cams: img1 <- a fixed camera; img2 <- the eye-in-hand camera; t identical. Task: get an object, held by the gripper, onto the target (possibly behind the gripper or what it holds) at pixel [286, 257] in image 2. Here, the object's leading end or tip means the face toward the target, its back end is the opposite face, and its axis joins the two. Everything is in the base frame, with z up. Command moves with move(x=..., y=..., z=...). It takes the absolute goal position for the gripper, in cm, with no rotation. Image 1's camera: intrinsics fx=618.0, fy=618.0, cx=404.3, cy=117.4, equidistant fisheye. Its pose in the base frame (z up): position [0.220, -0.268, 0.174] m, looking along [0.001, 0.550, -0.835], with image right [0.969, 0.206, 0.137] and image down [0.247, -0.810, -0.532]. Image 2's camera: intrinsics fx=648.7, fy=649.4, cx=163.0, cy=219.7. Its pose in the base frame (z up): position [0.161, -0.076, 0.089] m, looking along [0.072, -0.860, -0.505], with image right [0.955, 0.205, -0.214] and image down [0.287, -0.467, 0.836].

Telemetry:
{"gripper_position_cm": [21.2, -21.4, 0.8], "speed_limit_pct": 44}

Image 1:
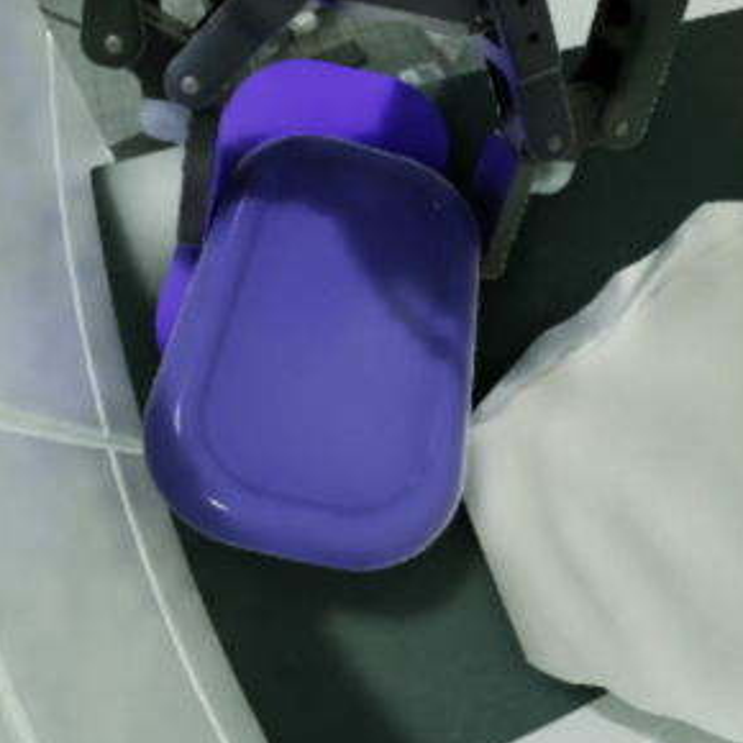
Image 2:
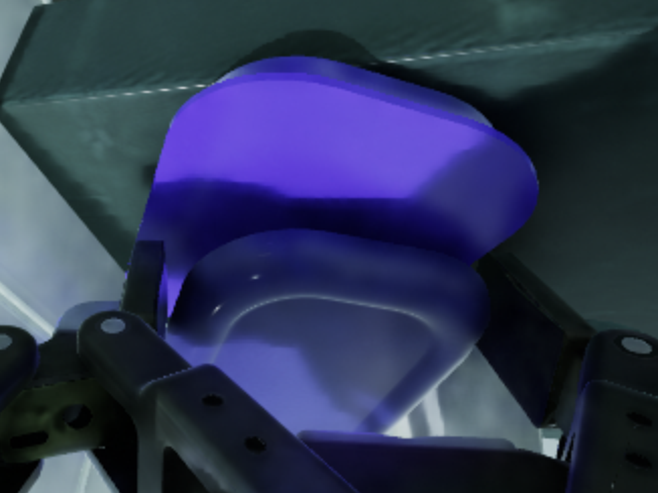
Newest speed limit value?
44%
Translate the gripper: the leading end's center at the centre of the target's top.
move(x=19.8, y=-18.4, z=-0.9)
